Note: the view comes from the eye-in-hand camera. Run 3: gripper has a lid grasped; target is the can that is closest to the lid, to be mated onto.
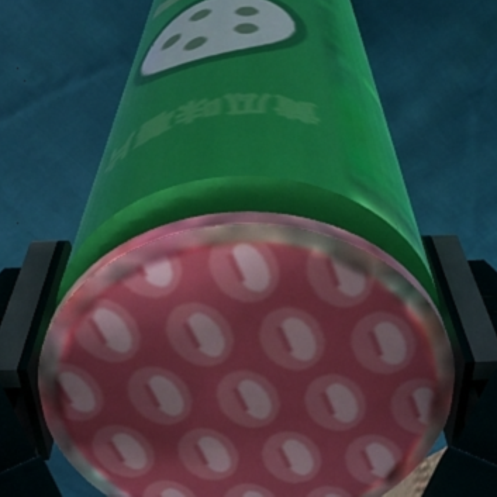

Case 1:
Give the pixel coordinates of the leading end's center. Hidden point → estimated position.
(248, 384)

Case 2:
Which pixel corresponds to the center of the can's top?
(248, 340)

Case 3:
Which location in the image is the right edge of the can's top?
(440, 345)

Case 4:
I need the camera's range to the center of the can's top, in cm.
15.2 cm

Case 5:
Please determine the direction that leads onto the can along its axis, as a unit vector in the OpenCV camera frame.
[-0.01, -0.57, 0.82]

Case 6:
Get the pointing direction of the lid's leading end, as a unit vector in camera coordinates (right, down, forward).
[-0.03, -0.53, 0.85]

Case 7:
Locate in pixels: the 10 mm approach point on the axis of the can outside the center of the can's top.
(247, 380)

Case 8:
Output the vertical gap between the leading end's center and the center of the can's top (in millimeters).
8 mm

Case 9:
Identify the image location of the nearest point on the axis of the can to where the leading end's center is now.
(247, 371)

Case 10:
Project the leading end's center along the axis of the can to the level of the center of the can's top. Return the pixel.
(249, 352)

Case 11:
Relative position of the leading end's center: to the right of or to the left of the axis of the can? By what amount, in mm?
0 mm

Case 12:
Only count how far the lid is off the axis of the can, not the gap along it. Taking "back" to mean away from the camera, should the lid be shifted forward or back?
forward

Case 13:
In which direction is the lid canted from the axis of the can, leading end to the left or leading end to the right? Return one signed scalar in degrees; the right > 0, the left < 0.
-1

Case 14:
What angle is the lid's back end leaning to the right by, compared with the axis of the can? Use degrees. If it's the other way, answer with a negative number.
1

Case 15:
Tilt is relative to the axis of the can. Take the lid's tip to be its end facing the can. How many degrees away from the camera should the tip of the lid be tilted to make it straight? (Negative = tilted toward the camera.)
-3°
